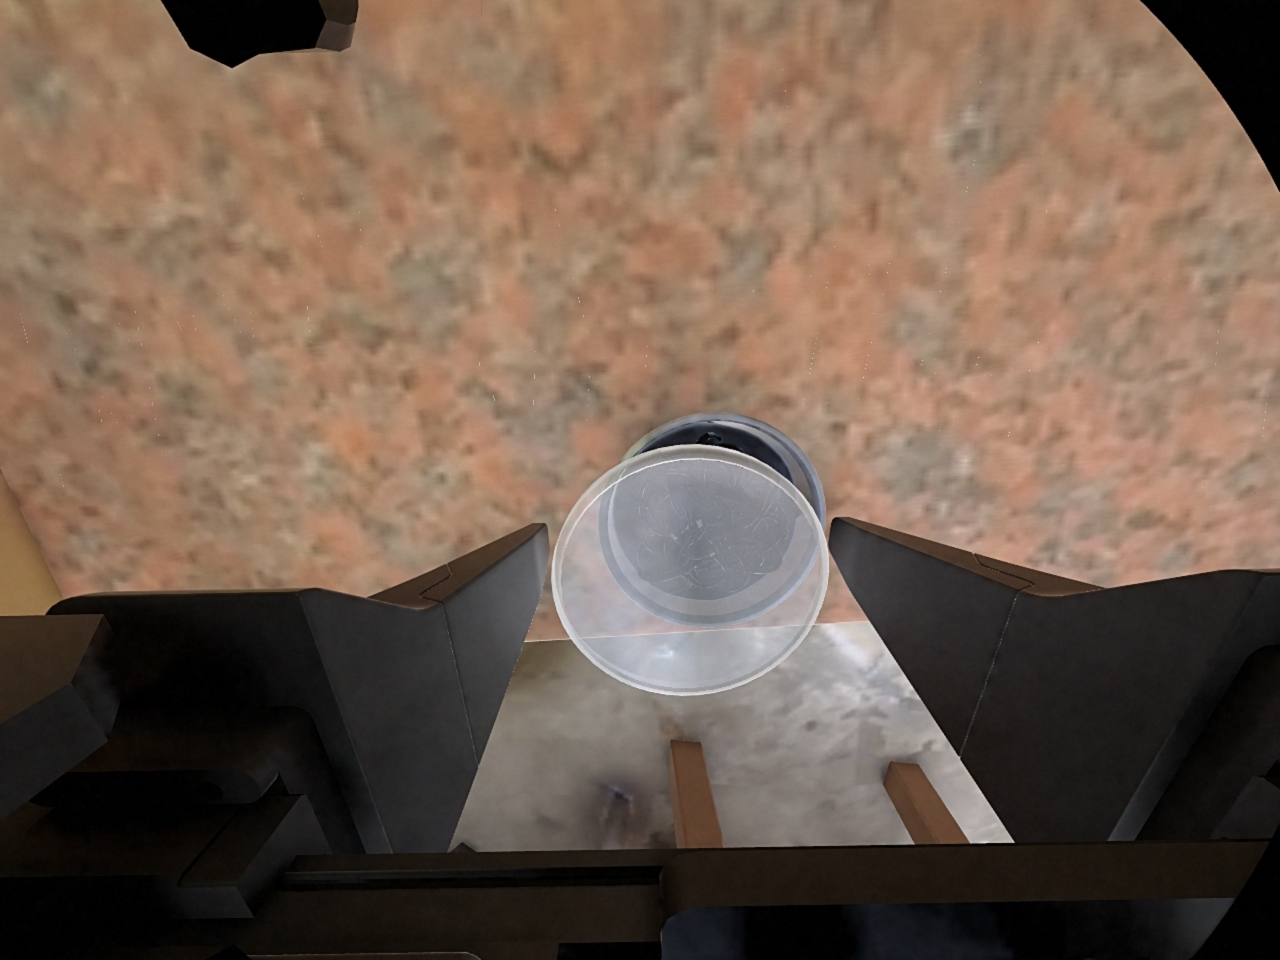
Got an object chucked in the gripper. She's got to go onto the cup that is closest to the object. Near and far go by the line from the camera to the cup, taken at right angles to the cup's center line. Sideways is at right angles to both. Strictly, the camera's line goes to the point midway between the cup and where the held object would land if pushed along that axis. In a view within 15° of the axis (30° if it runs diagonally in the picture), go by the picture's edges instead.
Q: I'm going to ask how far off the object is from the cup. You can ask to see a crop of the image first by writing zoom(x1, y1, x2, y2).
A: zoom(490, 290, 1000, 800)
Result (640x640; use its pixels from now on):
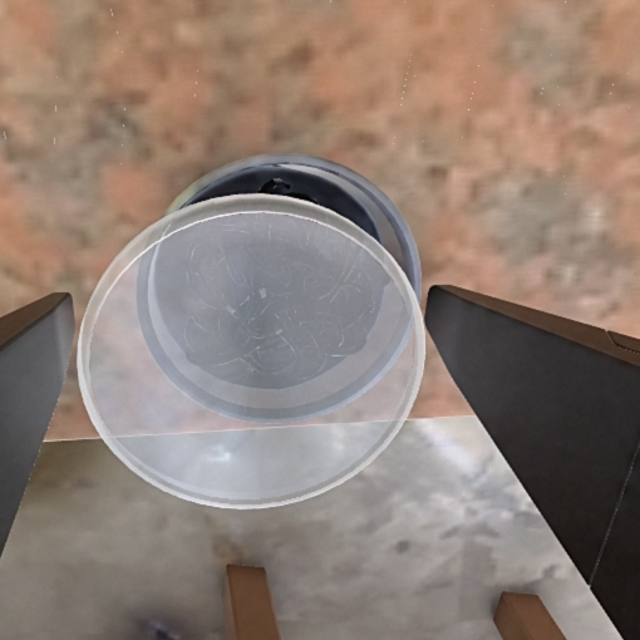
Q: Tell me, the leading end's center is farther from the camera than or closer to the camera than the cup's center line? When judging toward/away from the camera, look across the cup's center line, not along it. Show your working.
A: Leading end at (248, 357), cup at (279, 298)
Gap along the axis ≈ 16.5 mm
Pushed straight on, it lands at (240, 329)
Its miss has a component of 15.5 px farther from the camera
Scale that way ≈ 3.37 px/mm
Offset = 15.5 / 3.37 = 4.6 mm
Answer: Farther
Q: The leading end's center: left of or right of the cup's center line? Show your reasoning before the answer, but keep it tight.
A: Leading end at (248, 357), cup at (279, 298)
Gap along the axis ≈ 16.5 mm
Pushed straight on, it lands at (240, 329)
Its miss has a component of 46.9 px left
Scale that way ≈ 3.63 px/mm
Offset = 46.9 / 3.63 = 12.9 mm
Answer: Left
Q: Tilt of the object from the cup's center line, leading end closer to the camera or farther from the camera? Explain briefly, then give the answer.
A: If it were straight, the object would be seen about 28° from end-on
It's seen about 31° from end-on
Its rear end leans 31 - 28 = 3° farther from the camera, so its leading end points closer to the camera
Answer: Closer
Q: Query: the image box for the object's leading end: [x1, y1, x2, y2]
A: [81, 194, 415, 491]
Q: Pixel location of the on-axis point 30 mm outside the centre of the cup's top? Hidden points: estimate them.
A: (305, 348)
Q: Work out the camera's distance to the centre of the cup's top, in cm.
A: 13.7 cm
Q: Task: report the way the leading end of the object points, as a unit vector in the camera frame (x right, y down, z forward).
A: [-0.01, -0.29, 0.96]
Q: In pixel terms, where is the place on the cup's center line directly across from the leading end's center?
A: (292, 323)
